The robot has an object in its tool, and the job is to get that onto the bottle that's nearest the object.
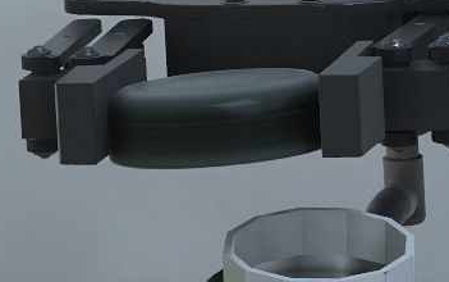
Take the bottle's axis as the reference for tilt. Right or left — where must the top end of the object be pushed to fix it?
It must be pushed to the right.
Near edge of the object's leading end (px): (219, 167)
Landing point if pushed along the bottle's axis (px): (224, 236)
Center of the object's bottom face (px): (222, 151)
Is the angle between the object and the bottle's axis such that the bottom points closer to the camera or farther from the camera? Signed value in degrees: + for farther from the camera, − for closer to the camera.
-14
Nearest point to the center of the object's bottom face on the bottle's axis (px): (318, 158)
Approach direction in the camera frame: [0.00, 0.95, 0.32]
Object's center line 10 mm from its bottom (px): (218, 96)
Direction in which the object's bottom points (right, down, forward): [0.09, 0.99, 0.09]
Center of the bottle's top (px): (319, 243)
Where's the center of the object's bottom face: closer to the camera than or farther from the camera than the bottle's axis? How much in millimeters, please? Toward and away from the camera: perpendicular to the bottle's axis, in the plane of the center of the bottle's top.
4 mm farther
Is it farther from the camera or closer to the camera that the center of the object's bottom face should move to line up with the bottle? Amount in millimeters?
4 mm closer
